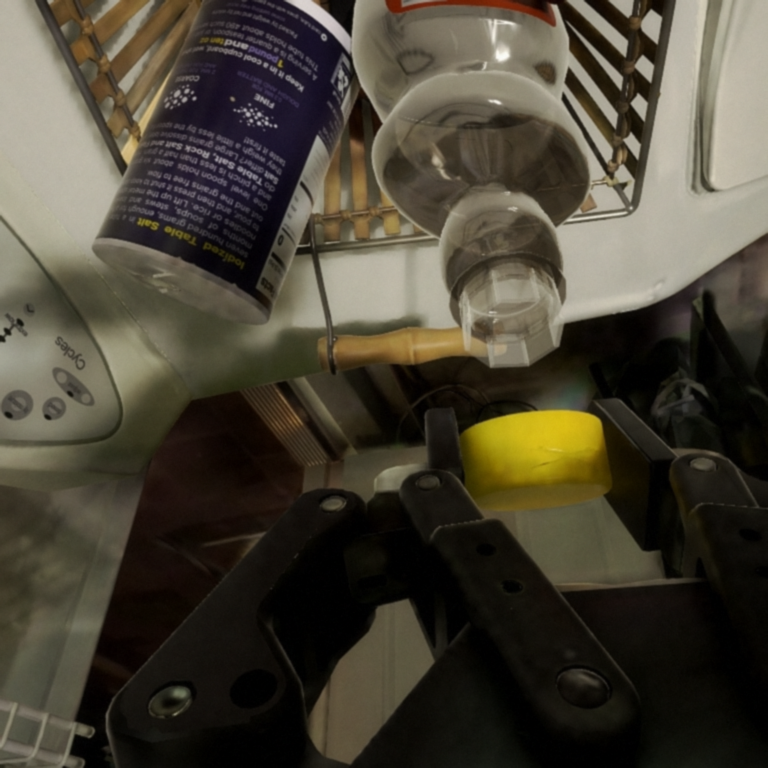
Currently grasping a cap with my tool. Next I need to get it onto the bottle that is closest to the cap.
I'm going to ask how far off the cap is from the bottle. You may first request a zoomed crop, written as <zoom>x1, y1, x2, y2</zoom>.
<zoom>340, 250, 650, 560</zoom>
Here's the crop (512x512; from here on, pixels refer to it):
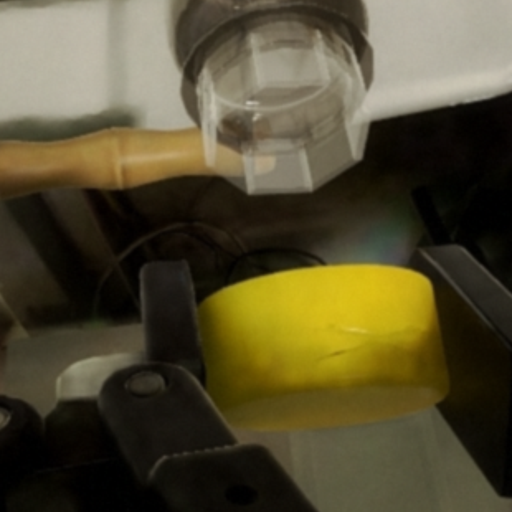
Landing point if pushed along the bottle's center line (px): [282, 131]
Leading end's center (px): [311, 301]
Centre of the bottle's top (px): [287, 140]

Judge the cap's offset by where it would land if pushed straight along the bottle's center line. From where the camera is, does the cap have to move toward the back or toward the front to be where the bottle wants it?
back

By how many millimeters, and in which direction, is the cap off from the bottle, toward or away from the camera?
2.4 mm toward the camera

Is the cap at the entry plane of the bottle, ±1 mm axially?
No
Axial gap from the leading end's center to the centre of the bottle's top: 35.7 mm
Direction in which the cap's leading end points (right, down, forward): [-0.06, -0.93, 0.36]
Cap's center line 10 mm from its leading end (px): [321, 367]
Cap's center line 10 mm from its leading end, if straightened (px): [320, 358]

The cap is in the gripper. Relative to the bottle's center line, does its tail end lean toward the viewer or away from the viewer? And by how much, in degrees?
20 degrees away
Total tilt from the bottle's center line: 20 degrees
